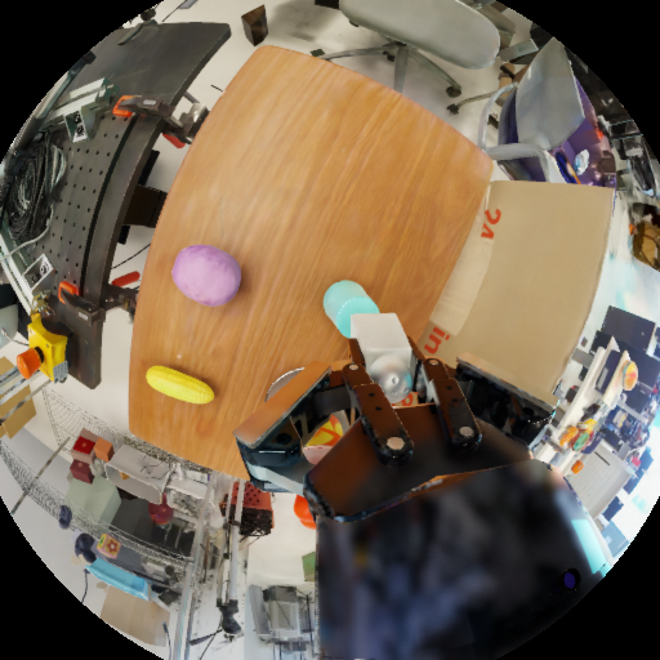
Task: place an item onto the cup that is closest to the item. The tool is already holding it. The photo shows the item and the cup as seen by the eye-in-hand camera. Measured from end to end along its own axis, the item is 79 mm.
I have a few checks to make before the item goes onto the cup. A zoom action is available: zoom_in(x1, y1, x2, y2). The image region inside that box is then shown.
zoom_in(300, 300, 440, 440)
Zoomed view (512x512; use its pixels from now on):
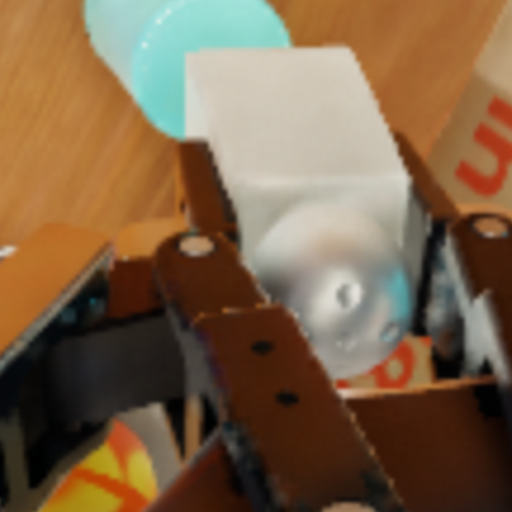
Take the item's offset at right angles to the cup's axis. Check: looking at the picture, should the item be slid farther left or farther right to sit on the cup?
Farther left
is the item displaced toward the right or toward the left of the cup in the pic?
toward the right
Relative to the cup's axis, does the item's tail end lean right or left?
left
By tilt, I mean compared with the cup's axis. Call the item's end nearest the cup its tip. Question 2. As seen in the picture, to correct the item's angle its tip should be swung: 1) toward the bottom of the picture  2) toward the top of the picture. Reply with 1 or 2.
1
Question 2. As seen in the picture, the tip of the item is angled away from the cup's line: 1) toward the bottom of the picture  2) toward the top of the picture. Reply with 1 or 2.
2
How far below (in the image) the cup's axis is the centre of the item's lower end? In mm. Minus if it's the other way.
6.2
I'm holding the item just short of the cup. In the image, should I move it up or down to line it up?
up
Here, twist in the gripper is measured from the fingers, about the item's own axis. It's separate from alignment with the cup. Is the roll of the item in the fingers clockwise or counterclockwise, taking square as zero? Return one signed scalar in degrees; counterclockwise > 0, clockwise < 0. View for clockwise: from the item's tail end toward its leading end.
0
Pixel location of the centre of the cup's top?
[215, 69]
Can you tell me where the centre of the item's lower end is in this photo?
[267, 125]
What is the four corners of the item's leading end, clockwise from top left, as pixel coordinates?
[184, 48], [351, 44], [341, 195], [184, 201]
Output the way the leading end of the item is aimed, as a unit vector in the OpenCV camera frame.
[0.01, -0.37, 0.93]
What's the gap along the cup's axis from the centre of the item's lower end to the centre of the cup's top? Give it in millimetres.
Hard to tell from this far: about 4 to 27 mm. A closer look would settle it.
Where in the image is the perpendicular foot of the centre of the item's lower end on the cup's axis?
[239, 98]
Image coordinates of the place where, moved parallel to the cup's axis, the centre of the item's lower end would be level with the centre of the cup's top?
[241, 94]
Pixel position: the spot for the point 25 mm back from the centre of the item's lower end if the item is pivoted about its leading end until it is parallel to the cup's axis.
[302, 169]
